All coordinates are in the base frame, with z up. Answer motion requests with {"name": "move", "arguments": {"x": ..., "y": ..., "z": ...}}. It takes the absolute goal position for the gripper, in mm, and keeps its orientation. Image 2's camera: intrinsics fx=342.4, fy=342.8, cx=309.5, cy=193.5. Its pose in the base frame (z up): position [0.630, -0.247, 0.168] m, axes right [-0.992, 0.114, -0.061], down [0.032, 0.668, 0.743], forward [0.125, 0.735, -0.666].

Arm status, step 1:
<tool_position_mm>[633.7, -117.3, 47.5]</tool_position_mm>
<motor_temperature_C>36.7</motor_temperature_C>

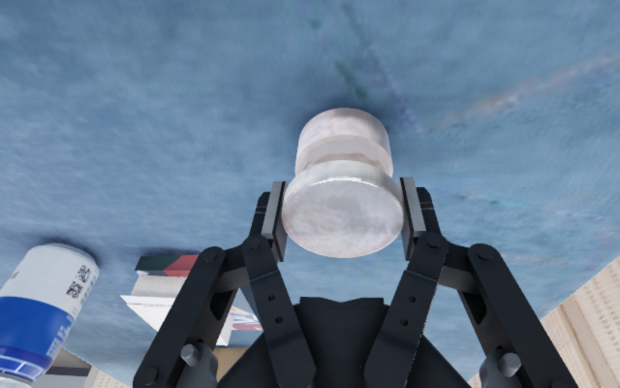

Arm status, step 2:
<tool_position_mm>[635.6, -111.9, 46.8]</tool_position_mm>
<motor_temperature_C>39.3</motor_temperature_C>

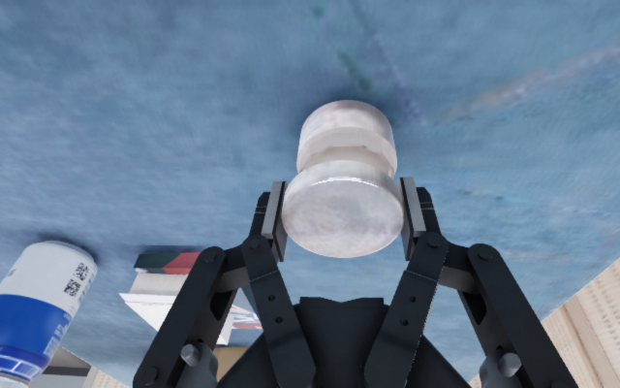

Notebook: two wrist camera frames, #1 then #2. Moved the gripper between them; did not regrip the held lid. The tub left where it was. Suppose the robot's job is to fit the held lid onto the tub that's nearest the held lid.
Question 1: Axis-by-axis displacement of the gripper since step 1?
[1.9, 5.4, -0.7]

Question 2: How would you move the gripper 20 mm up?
{"name": "move", "arguments": {"x": 635.6, "y": -111.9, "z": 66.8}}
